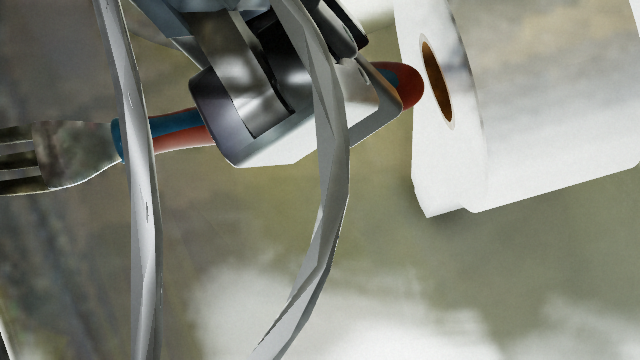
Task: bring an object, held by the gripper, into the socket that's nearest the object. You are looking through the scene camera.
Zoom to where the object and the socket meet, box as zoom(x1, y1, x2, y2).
zoom(350, 20, 500, 170)
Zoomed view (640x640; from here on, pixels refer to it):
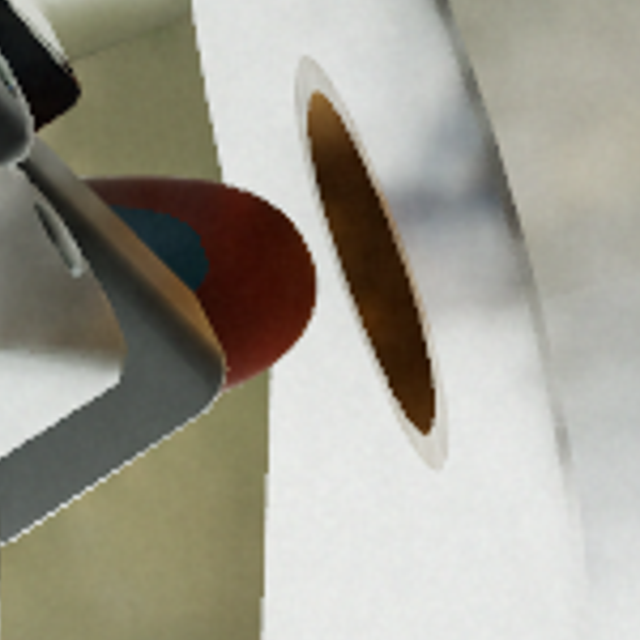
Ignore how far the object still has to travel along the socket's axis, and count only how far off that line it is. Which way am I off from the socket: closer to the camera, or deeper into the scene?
Deeper into the scene.
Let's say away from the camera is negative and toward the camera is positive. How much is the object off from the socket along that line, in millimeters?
-8.7 mm
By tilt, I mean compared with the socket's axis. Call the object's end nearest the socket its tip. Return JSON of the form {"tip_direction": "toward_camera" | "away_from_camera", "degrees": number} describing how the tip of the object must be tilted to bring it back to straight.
{"tip_direction": "toward_camera", "degrees": 5}
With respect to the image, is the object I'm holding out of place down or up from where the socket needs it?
up
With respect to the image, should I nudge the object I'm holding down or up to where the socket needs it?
down
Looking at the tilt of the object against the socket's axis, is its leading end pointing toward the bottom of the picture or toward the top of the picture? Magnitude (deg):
5° down
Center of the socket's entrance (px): [370, 262]
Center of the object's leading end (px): [312, 262]
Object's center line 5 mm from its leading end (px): [240, 275]
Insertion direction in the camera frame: [0.95, -0.27, 0.15]
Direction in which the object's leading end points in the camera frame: [0.95, -0.19, 0.25]
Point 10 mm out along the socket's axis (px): [222, 303]
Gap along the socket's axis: 1.7 mm
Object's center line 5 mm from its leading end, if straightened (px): [239, 282]
